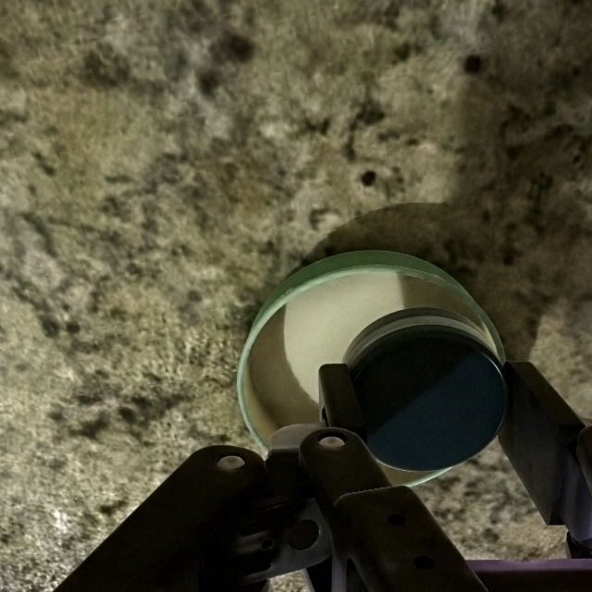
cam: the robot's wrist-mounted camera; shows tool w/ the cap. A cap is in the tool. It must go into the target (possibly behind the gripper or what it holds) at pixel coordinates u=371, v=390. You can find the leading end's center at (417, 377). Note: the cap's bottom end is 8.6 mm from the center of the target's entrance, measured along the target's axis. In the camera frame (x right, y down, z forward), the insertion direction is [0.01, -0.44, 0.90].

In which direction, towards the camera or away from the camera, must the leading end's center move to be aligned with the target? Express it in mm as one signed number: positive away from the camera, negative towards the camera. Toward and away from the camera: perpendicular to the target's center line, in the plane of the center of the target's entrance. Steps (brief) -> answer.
Leading end at (417, 377), target at (371, 390)
Gap along the axis ≈ 8.6 mm
Pushed straight in, it lands at (412, 359)
Its miss has a component of 22.0 px towards the camera
Scale that way ≈ 3.14 px/mm
Offset = 22.0 / 3.14 = 7.0 mm
Answer: 7.0
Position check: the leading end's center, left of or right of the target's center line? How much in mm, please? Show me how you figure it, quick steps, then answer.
Leading end at (417, 377), target at (371, 390)
Gap along the axis ≈ 8.6 mm
Pushed straight in, it lands at (412, 359)
Its miss has a component of 47.1 px right
Scale that way ≈ 3.75 px/mm
Offset = 47.1 / 3.75 = 12.6 mm
Answer: Right, 12.6 mm
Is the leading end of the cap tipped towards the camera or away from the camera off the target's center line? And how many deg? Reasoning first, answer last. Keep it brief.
Leading end at (417, 377)
10 mm back along its center line: (424, 399)
If it were straight, that would be at (424, 400)
The difference has a component of 0.5 px towards the camera
At about 3.43 px/mm, that's 0.5 / 3.43 = 0.1 mm
Its back end leans asin(0.1 / 10) = 1° that way, so its leading end points away from the camera
Answer: Away, 1 deg
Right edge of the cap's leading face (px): (497, 361)
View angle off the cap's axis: 33 deg
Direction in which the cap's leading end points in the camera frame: [0.01, -0.43, 0.90]
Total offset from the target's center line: 14.4 mm
